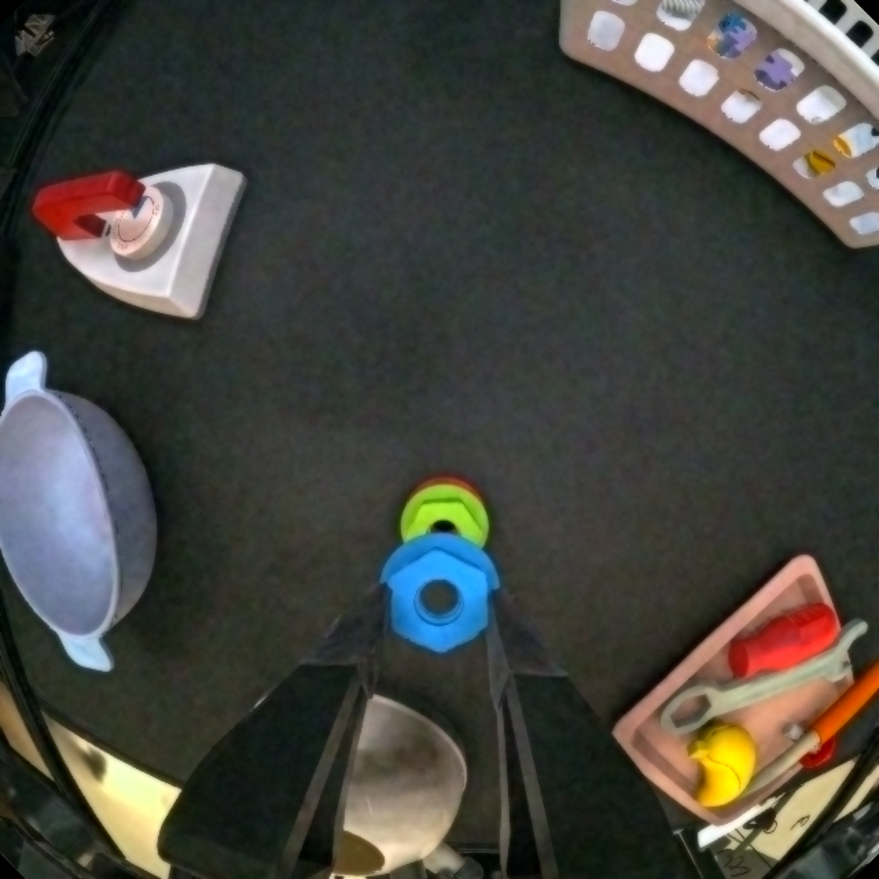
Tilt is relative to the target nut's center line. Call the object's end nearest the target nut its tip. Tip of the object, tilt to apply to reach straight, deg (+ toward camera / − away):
11°
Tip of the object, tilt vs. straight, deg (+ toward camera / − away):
-11°
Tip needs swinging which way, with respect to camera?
Toward the camera.
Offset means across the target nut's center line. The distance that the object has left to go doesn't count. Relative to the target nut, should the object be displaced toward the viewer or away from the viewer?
Toward the viewer
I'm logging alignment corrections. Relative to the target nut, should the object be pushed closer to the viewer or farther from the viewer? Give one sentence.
It should be pushed closer to the viewer.
